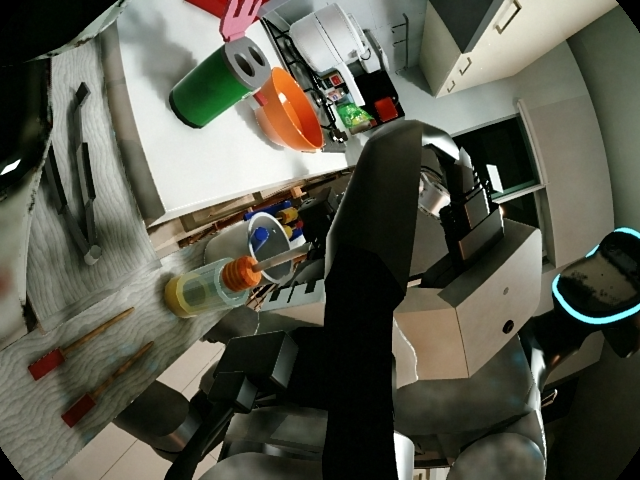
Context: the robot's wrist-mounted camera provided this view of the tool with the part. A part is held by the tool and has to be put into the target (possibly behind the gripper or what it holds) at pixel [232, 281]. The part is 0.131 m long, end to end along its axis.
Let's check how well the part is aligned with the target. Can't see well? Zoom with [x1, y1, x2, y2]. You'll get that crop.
[160, 180, 350, 370]
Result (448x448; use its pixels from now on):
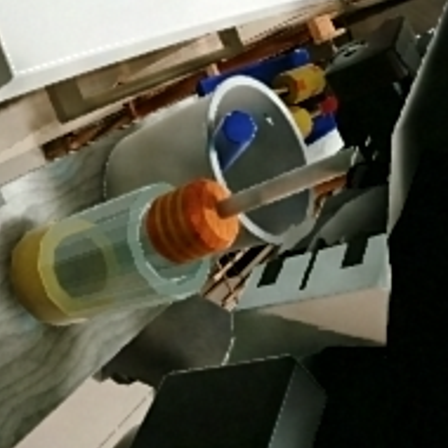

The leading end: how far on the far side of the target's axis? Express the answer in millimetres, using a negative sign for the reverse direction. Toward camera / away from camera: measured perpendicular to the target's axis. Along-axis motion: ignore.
-14.4

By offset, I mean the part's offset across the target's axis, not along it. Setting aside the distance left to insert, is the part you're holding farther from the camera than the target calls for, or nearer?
Nearer

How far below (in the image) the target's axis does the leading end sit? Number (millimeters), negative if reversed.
-3.5

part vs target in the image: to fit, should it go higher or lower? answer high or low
low

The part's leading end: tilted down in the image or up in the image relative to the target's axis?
down

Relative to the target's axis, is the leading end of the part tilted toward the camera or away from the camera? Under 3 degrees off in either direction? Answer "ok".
toward

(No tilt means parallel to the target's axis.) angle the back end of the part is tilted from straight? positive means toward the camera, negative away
-7°
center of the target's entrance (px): (171, 240)
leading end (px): (165, 232)
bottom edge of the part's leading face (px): (176, 261)
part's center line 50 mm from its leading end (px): (279, 187)
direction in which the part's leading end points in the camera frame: [-0.89, 0.36, 0.28]
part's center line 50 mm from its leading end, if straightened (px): (273, 197)
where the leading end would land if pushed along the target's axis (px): (144, 238)
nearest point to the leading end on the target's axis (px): (193, 233)
